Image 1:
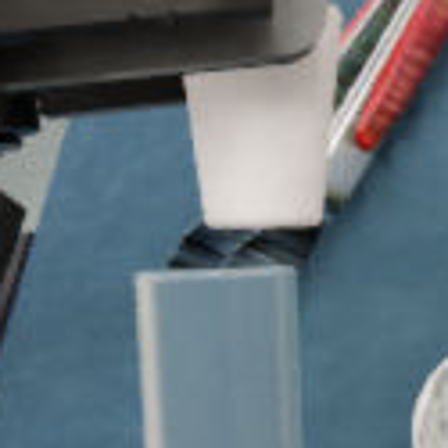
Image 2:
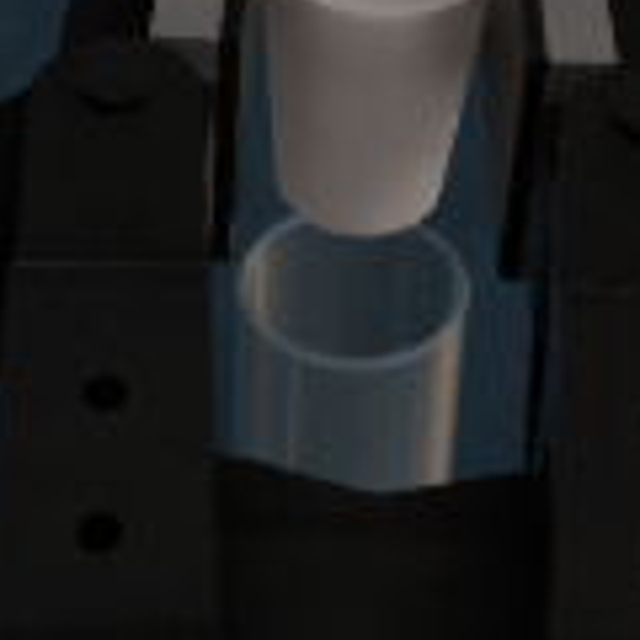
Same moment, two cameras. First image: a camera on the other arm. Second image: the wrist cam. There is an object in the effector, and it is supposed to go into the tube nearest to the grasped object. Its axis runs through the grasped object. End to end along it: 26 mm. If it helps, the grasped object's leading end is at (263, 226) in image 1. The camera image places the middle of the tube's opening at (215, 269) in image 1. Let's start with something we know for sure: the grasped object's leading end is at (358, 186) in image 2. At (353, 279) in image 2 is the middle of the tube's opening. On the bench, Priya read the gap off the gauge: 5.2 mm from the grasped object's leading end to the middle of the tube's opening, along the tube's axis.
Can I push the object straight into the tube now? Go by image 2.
No. Move the object 7 mm toward the camera. Then guide it straight in.
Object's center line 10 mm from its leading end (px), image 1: (262, 146)
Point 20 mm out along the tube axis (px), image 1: (207, 109)
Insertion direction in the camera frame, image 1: [0.04, 0.98, 0.17]
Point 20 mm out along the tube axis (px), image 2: (364, 100)
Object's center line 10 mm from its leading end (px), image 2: (365, 97)
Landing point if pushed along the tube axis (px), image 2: (355, 230)
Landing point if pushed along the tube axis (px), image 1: (265, 267)
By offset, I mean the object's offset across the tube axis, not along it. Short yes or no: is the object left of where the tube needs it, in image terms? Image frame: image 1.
No
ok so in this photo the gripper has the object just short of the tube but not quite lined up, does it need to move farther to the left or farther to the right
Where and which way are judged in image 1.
farther to the left
